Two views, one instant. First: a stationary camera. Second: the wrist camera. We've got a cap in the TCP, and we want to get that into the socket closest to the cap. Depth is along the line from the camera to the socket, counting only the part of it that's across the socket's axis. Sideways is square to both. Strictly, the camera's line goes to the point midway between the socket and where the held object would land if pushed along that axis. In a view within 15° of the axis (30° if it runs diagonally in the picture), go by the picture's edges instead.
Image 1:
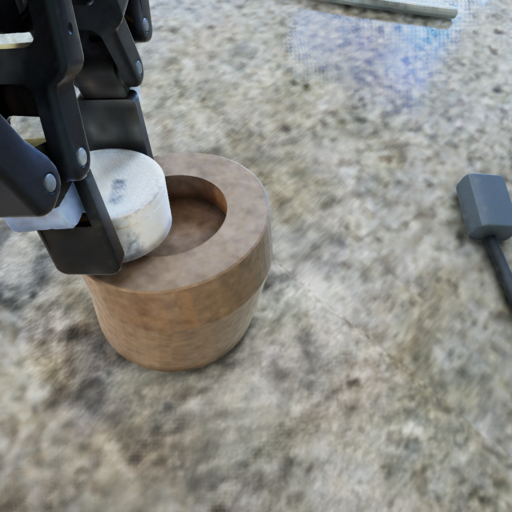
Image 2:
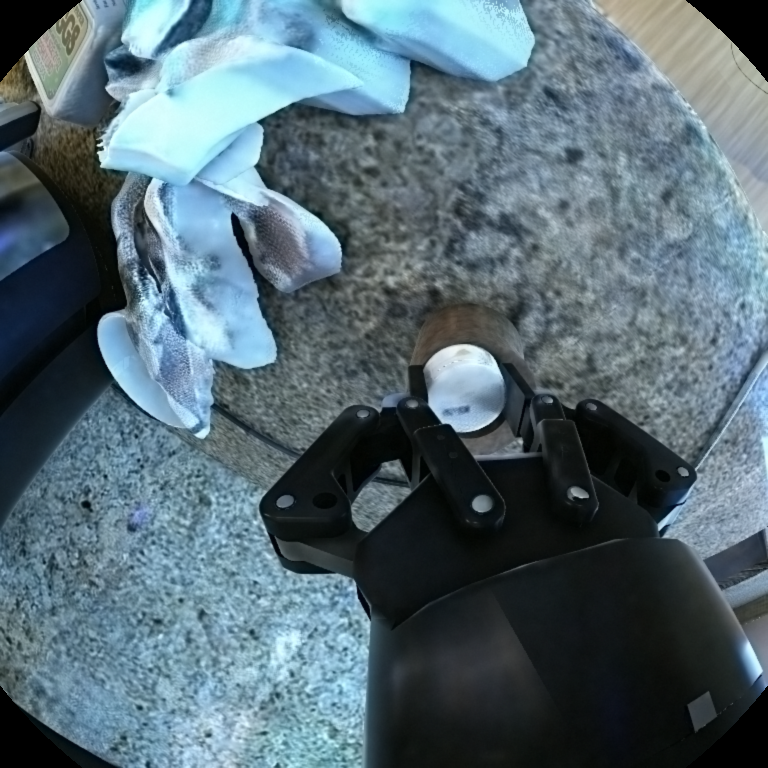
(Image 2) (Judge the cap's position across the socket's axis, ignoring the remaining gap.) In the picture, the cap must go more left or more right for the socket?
More right

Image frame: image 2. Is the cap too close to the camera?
Yes.

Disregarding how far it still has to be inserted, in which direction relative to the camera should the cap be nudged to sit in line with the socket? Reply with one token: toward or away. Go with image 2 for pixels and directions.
away

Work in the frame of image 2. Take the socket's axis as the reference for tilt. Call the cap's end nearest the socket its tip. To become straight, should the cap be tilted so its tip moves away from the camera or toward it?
It should be tilted so its tip moves away from the camera.

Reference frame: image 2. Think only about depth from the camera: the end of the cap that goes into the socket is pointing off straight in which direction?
Toward the camera
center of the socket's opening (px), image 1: [168, 212]
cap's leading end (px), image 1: [114, 223]
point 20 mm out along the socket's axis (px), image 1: [156, 169]
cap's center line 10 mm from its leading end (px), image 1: [109, 202]
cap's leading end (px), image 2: [460, 379]
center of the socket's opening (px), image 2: [473, 406]
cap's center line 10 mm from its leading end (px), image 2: [463, 390]
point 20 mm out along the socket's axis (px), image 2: [479, 427]
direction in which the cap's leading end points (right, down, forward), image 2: [0.03, -0.55, 0.84]
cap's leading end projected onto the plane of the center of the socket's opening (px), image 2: [459, 377]
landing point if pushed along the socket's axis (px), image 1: [116, 228]
